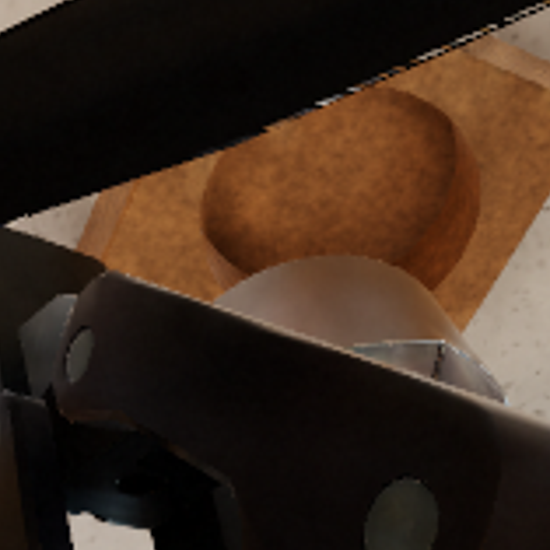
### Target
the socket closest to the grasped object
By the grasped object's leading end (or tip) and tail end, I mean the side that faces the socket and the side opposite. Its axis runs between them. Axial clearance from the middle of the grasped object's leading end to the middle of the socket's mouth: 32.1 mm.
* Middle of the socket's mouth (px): (343, 216)
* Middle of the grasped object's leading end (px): (309, 370)
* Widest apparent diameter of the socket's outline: 287 px
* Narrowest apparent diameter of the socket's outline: 238 px
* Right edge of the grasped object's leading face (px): (442, 316)
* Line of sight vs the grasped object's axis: 43 degrees
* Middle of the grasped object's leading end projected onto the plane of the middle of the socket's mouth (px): (277, 270)

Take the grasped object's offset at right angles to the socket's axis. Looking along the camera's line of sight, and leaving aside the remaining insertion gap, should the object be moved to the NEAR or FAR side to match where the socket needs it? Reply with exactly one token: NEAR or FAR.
NEAR

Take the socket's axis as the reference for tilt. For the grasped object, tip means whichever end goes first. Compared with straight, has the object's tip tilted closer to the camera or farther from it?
Closer to the camera.

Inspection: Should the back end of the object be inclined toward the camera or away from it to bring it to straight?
The back end should be inclined 2° toward the camera.

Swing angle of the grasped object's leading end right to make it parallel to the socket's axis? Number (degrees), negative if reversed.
3

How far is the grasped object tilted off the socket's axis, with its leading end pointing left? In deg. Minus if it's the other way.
3
